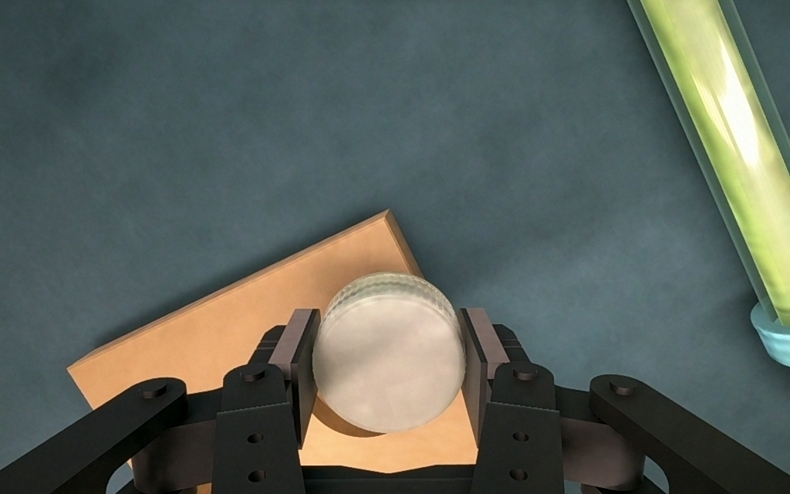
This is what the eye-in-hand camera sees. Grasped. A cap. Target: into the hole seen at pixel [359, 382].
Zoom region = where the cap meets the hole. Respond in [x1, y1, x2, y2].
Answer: [140, 24, 610, 494]
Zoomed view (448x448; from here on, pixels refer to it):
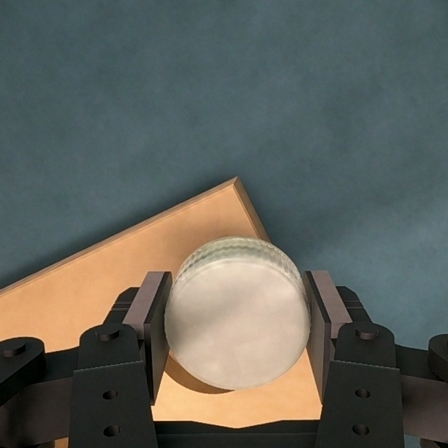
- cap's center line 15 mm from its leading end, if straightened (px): [233, 320]
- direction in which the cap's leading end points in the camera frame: [0.00, -0.23, 0.97]
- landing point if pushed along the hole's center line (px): [244, 272]
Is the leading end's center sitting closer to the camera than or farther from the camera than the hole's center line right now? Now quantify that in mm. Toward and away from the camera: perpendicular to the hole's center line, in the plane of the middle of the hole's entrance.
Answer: closer, 30 mm
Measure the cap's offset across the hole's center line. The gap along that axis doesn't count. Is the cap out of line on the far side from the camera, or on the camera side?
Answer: On the camera side, 30 mm.
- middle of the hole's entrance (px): [209, 341]
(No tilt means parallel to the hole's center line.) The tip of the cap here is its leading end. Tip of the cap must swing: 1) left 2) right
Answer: 2
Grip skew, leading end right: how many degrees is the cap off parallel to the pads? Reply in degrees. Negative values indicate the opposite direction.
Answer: 1
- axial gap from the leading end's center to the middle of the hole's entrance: 24 mm
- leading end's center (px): [238, 299]
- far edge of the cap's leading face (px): [221, 357]
